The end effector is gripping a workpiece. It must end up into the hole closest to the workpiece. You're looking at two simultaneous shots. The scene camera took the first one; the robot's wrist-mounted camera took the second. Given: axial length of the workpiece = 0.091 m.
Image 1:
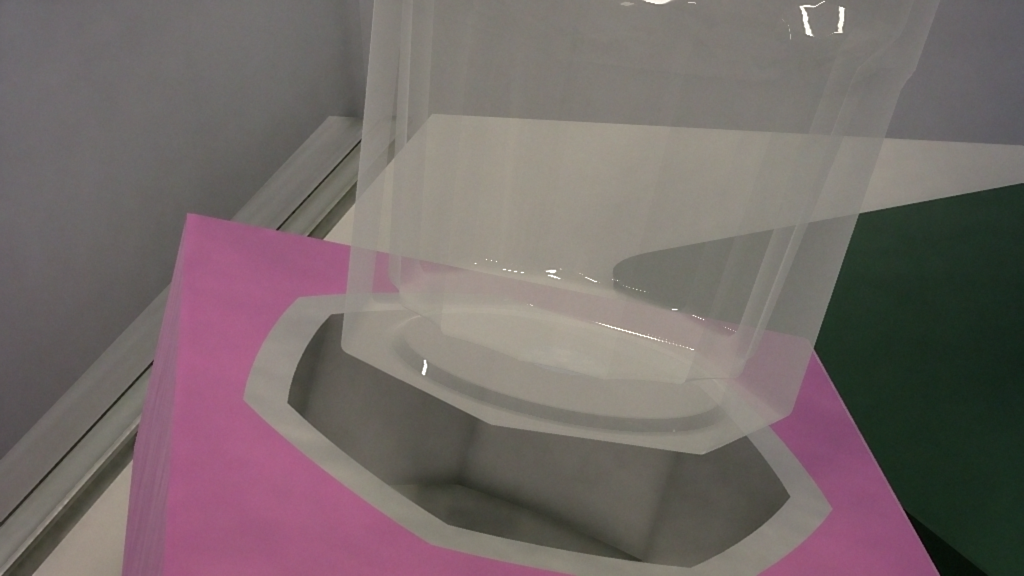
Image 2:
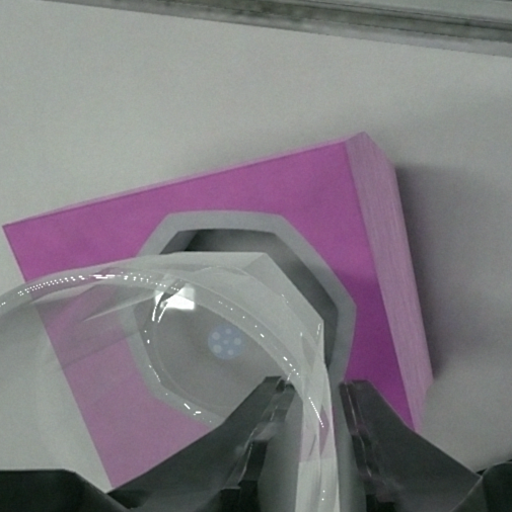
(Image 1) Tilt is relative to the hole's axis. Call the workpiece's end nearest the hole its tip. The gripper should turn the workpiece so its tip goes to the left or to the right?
So the tip goes to the left.
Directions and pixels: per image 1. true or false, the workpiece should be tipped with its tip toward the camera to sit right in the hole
false
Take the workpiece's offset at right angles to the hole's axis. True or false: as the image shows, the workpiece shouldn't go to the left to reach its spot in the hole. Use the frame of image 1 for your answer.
False
